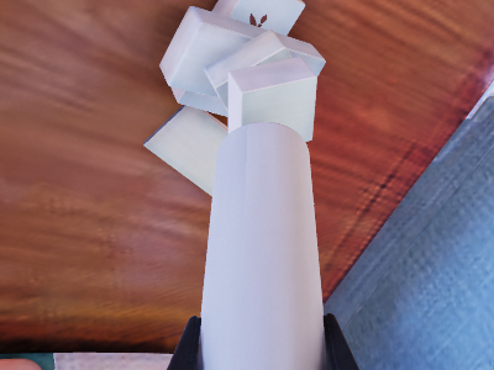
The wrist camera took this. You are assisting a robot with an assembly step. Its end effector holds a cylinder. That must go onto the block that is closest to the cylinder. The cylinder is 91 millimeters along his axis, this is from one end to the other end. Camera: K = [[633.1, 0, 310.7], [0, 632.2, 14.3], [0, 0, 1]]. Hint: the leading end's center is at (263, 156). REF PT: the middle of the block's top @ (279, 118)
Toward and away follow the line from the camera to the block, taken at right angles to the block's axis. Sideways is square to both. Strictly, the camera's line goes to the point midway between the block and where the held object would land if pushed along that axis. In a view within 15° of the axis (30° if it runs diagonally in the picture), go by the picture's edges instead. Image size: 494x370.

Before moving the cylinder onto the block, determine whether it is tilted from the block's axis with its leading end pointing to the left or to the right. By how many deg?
Right, 19°

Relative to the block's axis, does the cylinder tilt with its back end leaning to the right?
No

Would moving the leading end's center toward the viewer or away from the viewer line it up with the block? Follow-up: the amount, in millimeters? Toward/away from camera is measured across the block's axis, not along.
Away, 8.3 mm

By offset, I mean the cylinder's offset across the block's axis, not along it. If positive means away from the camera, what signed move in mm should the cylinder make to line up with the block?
+8.3 mm

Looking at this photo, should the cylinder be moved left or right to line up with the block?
It should be moved right.

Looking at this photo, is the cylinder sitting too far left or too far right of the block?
It's sitting too far left.

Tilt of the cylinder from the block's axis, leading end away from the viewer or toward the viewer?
Away
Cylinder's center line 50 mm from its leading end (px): (265, 289)
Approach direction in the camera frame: [-0.43, -0.46, 0.78]
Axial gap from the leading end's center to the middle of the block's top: 19.5 mm
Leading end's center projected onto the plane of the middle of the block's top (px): (242, 121)
